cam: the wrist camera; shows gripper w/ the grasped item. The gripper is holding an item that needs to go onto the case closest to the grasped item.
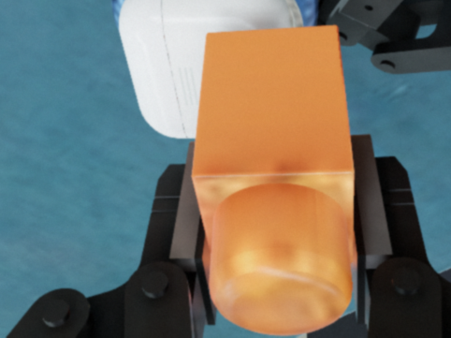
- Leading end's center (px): x=279, y=120
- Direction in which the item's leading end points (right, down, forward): [0.06, -0.69, 0.72]
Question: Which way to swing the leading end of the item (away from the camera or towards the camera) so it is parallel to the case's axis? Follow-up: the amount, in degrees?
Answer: 2 deg away
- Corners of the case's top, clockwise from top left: x=130, y=29, x=265, y=22, x=275, y=136, x=158, y=140
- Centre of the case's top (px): x=207, y=86
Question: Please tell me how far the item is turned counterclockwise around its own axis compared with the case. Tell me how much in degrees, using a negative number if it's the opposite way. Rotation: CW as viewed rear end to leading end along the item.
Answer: 0
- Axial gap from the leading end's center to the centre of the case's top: 12.0 mm
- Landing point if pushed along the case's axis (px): x=279, y=87
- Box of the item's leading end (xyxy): [205, 23, 339, 194]
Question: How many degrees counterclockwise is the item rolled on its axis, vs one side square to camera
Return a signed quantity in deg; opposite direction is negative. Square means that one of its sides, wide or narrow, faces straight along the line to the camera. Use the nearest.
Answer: +3
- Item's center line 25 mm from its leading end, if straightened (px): x=280, y=200
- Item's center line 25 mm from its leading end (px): x=280, y=202
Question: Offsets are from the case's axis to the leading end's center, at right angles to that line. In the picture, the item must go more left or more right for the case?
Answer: More left
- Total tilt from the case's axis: 2 deg
